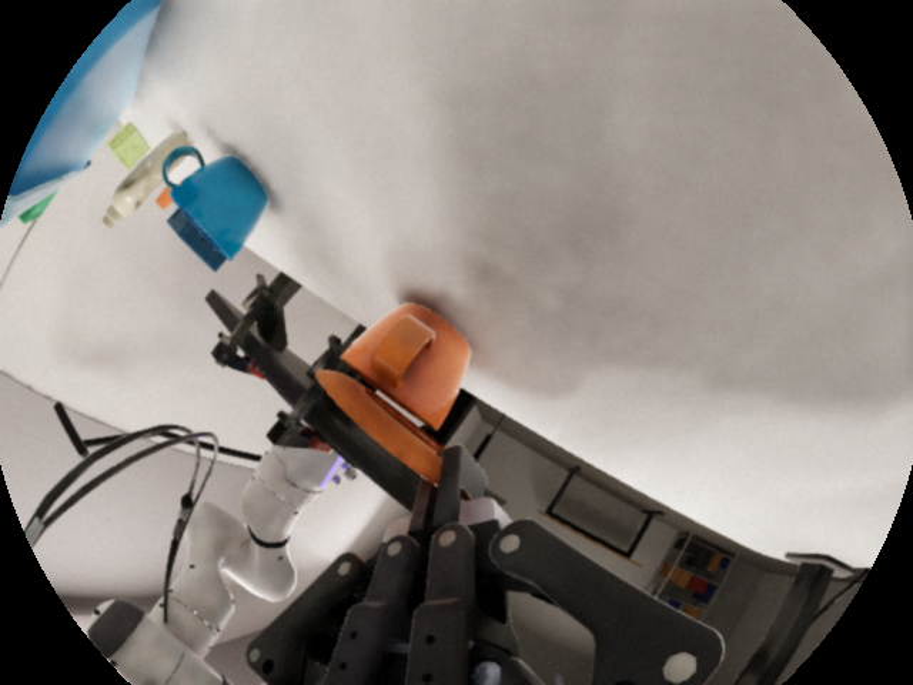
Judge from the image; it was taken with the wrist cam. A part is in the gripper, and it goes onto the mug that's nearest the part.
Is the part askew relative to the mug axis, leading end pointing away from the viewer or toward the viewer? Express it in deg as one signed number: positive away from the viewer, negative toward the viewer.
-3.2
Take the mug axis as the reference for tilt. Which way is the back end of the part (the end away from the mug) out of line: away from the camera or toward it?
Away from the camera
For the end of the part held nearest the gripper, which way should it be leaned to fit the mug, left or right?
right
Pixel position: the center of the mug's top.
(387, 395)
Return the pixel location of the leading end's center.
(410, 422)
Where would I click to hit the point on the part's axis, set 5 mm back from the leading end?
(403, 431)
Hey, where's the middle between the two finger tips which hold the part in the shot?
(457, 466)
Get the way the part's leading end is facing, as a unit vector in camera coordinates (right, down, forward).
[0.61, -0.75, 0.23]
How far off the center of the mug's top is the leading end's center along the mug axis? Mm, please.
4.2 mm
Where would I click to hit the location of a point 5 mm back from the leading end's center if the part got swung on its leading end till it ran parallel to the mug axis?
(404, 431)
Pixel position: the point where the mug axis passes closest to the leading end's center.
(382, 402)
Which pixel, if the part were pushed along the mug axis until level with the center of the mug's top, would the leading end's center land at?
(415, 415)
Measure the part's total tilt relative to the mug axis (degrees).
4.3
